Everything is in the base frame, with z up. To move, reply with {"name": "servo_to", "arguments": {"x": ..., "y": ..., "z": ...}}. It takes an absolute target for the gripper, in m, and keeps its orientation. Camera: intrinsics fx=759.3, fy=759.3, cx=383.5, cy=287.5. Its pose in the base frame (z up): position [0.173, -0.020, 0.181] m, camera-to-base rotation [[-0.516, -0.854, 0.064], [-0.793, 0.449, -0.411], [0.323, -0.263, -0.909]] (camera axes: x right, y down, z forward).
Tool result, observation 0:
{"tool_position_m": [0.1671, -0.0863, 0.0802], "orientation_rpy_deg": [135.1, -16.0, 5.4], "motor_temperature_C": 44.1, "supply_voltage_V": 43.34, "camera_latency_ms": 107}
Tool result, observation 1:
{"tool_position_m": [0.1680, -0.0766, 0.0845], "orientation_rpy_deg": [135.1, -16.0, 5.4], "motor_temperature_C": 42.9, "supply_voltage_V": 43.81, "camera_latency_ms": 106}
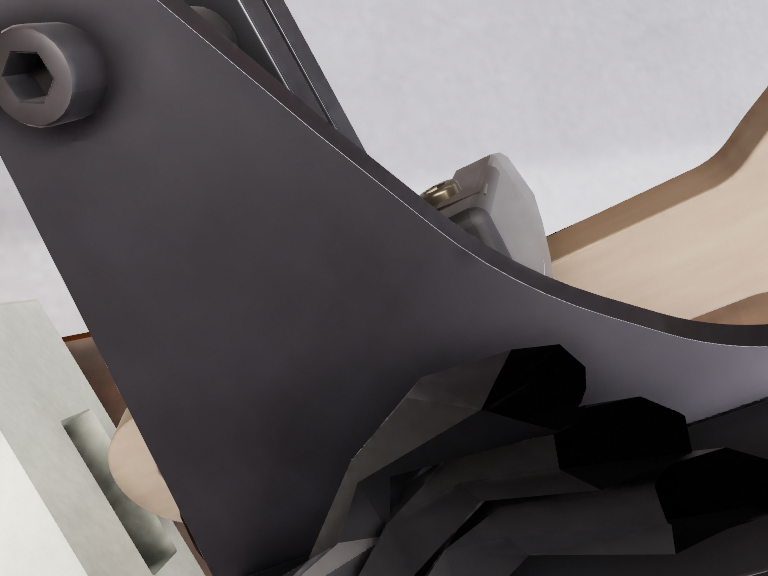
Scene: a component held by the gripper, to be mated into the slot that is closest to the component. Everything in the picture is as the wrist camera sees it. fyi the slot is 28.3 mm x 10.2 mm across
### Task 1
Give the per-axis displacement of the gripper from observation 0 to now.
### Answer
[0.0009, 0.0097, 0.0043]
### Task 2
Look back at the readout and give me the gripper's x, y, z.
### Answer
[0.1680, -0.0766, 0.0845]
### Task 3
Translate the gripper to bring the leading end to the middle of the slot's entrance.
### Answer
{"name": "servo_to", "arguments": {"x": 0.1677, "y": -0.0745, "z": 0.0853}}
